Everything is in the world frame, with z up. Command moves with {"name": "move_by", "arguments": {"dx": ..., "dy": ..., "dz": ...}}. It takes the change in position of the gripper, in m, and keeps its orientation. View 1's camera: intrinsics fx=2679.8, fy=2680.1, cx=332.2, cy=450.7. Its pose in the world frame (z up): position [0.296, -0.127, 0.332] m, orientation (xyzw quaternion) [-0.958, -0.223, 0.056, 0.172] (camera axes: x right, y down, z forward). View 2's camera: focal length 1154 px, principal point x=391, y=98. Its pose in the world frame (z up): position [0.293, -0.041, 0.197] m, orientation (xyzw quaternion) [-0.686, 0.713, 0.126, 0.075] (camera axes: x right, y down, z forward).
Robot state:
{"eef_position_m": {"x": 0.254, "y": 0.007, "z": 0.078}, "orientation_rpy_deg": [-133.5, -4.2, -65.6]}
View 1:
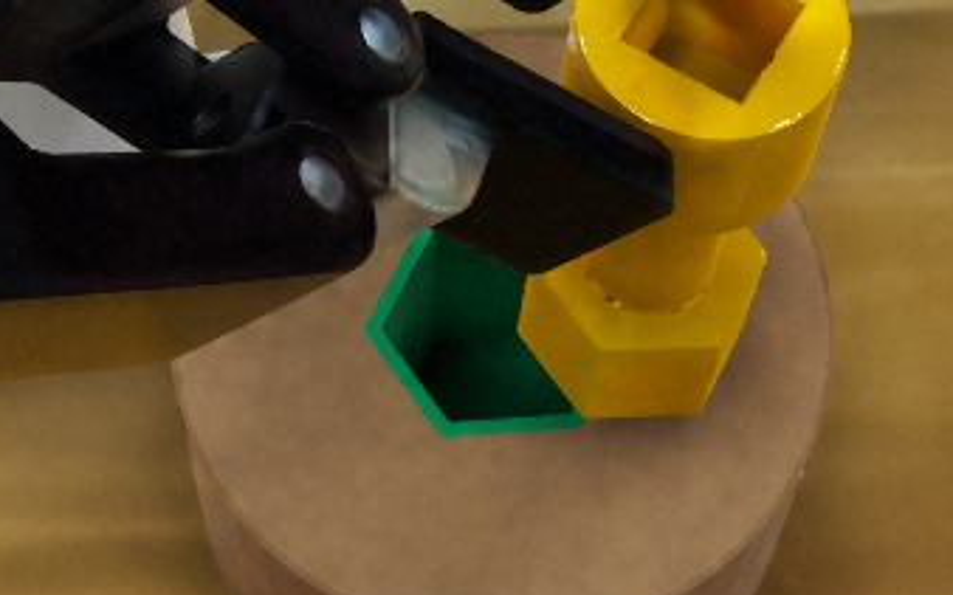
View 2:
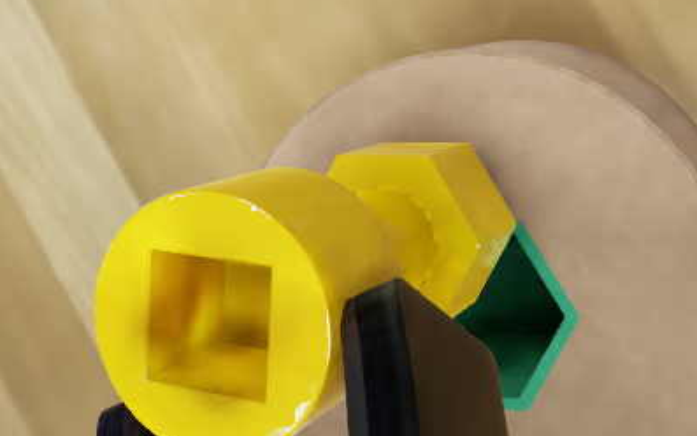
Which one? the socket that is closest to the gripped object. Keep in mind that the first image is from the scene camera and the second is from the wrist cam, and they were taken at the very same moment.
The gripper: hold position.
{"name": "move_by", "arguments": {"dx": 0.000, "dy": 0.000, "dz": 0.000}}
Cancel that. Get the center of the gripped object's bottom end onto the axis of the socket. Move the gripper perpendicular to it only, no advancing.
{"name": "move_by", "arguments": {"dx": -0.015, "dy": -0.005, "dz": 0.000}}
